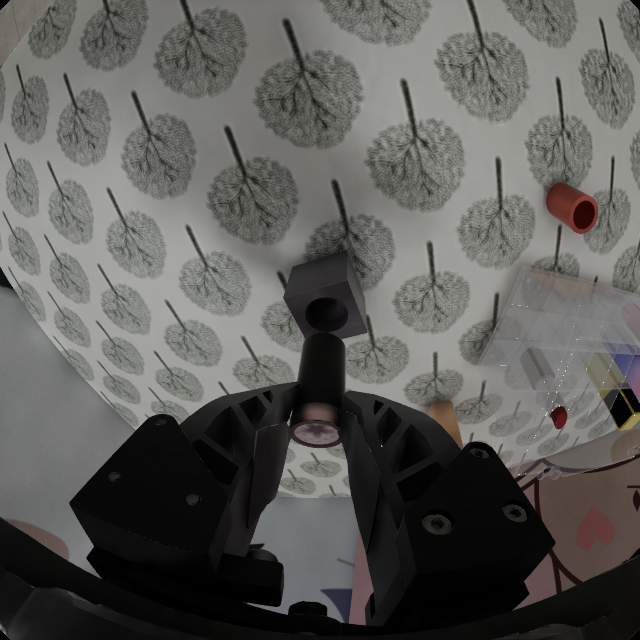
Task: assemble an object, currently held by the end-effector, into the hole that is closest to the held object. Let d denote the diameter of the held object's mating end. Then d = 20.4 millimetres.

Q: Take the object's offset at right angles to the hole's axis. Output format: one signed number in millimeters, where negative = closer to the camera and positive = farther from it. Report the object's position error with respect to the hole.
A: 4.6

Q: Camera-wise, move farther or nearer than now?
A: Nearer

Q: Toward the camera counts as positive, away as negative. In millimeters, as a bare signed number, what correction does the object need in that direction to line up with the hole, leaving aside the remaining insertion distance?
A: 4.6
